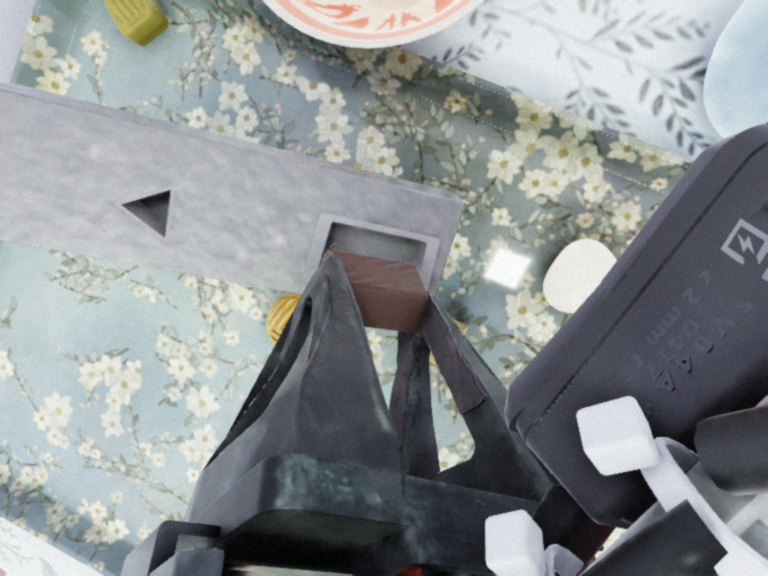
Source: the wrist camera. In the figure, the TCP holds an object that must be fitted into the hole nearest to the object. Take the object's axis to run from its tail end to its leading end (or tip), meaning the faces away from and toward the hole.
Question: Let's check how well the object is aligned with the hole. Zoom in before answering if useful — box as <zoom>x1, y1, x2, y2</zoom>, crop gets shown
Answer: <zoom>200, 120, 420, 340</zoom>
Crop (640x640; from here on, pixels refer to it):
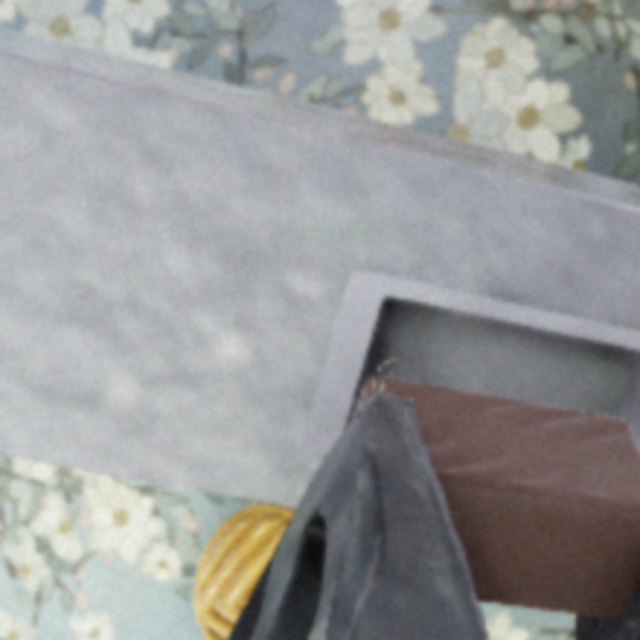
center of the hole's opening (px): (506, 397)
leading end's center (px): (482, 442)
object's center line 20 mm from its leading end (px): (508, 542)
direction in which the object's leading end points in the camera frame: [-0.17, -0.57, 0.80]
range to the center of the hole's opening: 18.3 cm
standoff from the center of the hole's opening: 11 mm
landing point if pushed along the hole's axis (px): (471, 412)
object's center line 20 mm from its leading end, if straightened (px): (504, 508)

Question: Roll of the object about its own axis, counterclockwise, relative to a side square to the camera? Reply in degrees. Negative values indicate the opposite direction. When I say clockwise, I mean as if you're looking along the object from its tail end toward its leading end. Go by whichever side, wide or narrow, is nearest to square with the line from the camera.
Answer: -28.5

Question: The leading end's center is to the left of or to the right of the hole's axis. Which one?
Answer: left

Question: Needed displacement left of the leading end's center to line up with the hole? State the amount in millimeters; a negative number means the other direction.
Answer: -5

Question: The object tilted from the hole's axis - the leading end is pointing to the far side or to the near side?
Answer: near side

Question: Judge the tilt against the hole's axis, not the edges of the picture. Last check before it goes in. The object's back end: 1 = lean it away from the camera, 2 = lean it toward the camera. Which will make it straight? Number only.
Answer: 2

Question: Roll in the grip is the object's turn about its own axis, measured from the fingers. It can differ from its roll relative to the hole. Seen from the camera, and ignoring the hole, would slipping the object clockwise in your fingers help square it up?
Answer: Yes

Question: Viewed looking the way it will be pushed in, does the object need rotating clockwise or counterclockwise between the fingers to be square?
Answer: clockwise
